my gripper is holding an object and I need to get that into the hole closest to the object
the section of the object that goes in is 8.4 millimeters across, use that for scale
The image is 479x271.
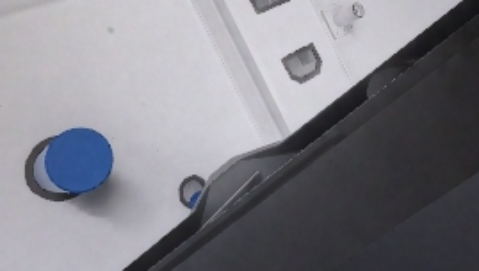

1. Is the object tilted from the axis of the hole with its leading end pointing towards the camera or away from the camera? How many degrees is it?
Unclear from this view: probably between 16° towards and 32° away. A closer look or another angle would help.

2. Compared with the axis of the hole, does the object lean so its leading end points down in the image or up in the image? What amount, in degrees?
Unclear from this view: probably between 6° up and 42° down. A closer look or another angle would help.

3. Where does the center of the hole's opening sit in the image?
(193, 192)

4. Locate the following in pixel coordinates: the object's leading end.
(198, 203)

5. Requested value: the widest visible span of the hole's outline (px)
24 px

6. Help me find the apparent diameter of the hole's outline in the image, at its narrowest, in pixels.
21 px

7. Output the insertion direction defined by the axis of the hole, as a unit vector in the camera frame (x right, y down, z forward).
[-0.47, 0.21, 0.85]

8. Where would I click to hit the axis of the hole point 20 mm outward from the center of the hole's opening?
(217, 192)

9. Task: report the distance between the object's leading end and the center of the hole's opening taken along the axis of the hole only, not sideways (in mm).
5.1 mm

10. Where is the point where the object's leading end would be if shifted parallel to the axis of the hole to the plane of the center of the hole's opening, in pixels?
(193, 203)

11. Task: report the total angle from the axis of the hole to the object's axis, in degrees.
15°

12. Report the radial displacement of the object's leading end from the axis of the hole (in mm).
4.1 mm
